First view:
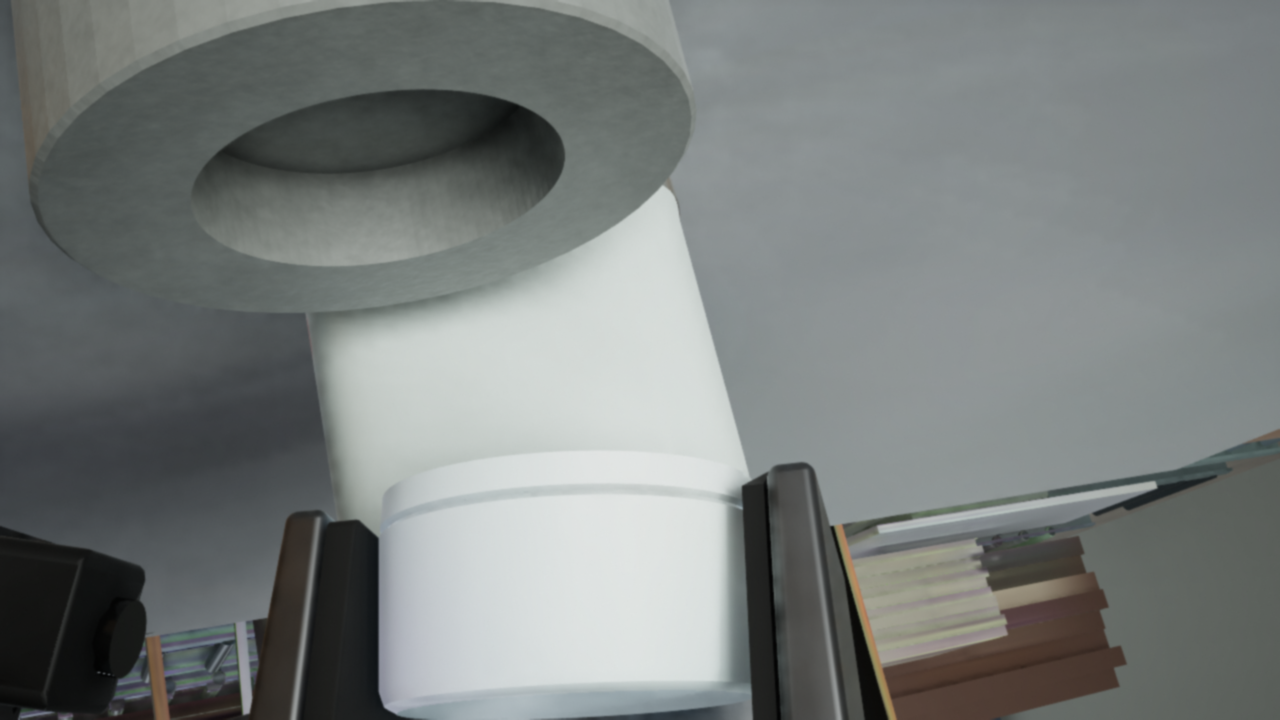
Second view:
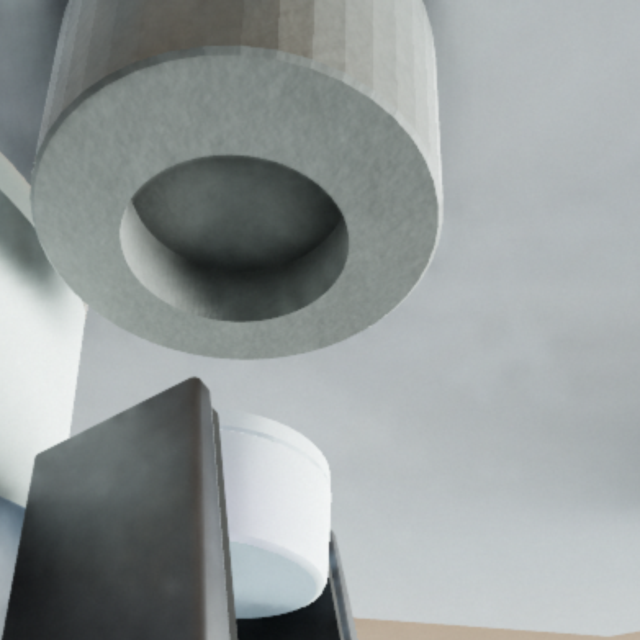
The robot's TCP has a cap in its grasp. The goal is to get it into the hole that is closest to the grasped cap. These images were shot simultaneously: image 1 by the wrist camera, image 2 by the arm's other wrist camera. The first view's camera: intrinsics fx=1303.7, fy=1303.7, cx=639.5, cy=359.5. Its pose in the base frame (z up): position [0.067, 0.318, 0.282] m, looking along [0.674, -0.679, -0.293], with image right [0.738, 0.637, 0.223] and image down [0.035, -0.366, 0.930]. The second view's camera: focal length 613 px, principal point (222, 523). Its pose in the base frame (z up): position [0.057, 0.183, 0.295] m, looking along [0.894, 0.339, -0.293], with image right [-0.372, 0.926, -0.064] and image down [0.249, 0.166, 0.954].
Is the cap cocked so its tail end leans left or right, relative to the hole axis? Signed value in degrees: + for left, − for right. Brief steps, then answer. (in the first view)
Leading end at (569, 497)
20 mm back along its center line: (576, 701)
If it were straight, that would be at (612, 696)
The difference has a component of 36.3 px left
At about 10.4 px/mm, that's 36.3 / 10.4 = 3.5 mm
Its tail end leans asin(3.5 / 20) = 10° that way, so its leading end points right
Answer: 10
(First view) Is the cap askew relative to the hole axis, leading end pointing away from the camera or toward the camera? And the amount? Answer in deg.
Away, 1 degree
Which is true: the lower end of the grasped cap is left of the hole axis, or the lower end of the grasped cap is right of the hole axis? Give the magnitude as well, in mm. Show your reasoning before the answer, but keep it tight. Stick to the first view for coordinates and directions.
Leading end at (569, 497), hole at (384, 188)
Gap along the axis ≈ 36.1 mm
Pushed straight in, it lands at (501, 180)
Its miss has a component of 116.3 px right
Scale that way ≈ 9.37 px/mm
Offset = 116.3 / 9.37 = 12.4 mm
Answer: Right, 12.4 mm
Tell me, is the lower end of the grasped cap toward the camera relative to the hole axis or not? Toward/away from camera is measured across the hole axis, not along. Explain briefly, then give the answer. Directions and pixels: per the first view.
The first view: leading end at (569, 497), hole at (384, 188)
The second view: leading end at (222, 474), hole at (233, 253)
Let g be the gap along the axis, d the offset away from the first view's camera, and s the offset to the right in the first view
s ≈ 12.4 mm
In the first view it looks 33.4 mm out along the axis: 0.89 g + 0.45 d - 0.02 s = 33.4
In the second view it looks 0.7 mm across the axis (right is positive): -0.95 d + 0.3 s = 0.7
Solving: g = 36.2 mm, d = 3.2 mm
Answer: No
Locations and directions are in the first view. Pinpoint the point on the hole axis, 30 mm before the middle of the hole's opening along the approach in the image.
(434, 458)
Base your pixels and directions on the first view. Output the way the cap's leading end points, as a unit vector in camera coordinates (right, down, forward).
[-0.05, -0.95, 0.32]
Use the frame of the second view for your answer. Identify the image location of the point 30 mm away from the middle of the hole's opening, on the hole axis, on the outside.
(222, 409)
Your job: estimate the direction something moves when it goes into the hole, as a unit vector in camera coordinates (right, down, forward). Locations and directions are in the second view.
[0.06, -0.95, 0.29]
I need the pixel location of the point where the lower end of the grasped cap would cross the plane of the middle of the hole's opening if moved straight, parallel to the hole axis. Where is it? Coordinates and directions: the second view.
(234, 300)
